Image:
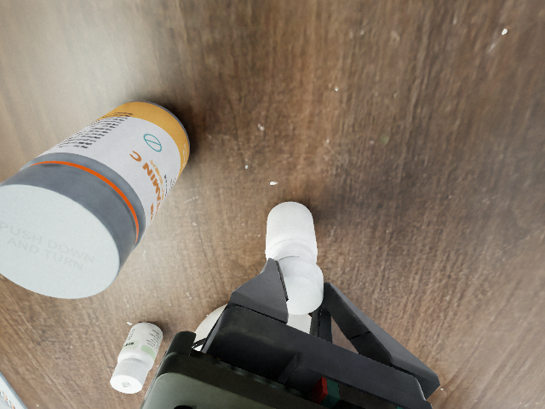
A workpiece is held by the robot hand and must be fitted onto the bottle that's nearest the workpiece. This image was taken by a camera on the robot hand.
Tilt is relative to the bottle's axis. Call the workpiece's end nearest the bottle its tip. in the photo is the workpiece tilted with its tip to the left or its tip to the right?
right

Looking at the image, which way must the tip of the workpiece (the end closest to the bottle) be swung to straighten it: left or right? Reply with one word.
left

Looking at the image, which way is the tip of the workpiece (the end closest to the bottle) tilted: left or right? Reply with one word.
right

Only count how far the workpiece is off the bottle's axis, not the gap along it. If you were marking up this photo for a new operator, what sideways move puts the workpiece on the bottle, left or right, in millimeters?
Left, 3 mm
